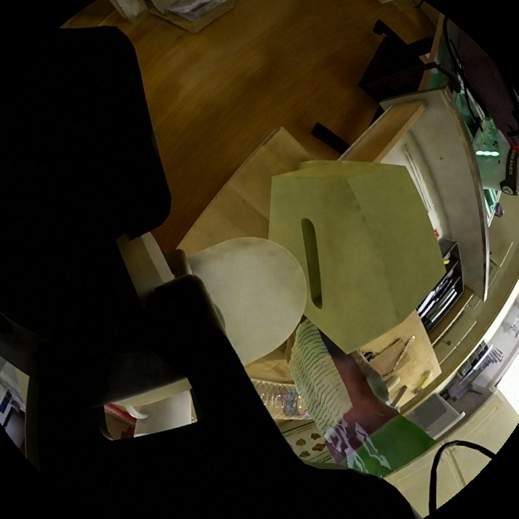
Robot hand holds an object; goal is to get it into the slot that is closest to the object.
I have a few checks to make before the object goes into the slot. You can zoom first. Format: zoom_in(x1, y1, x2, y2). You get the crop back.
zoom_in(190, 140, 410, 360)
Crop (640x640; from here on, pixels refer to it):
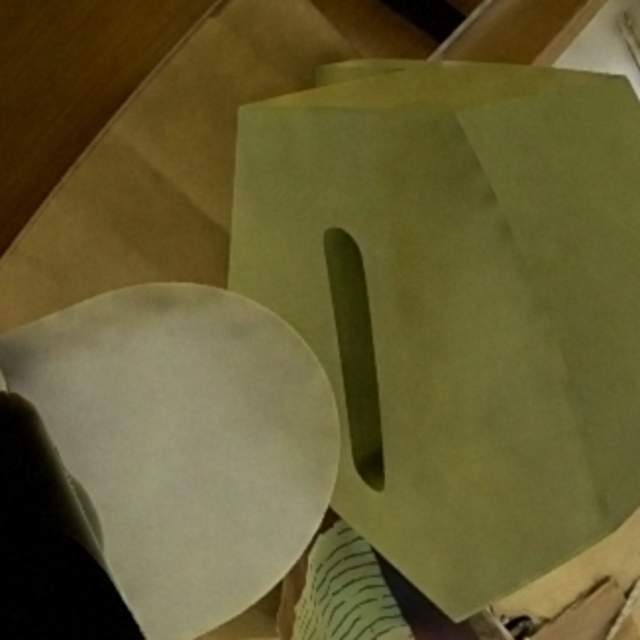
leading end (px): (330, 403)
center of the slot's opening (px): (358, 373)
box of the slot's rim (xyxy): [324, 227, 384, 491]
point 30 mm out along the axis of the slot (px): (201, 449)
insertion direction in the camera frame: [0.88, -0.37, 0.28]
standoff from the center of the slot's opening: 14.9 mm
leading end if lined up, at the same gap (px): (285, 410)
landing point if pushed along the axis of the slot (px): (412, 360)
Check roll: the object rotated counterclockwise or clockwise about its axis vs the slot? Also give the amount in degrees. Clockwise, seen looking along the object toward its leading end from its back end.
counterclockwise, 3.7 deg
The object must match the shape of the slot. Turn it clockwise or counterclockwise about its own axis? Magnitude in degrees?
clockwise, 3.7 deg
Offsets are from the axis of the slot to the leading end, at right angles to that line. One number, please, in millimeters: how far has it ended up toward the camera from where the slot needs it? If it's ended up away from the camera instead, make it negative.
+16.7 mm
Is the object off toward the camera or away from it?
toward
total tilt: 1.2 deg
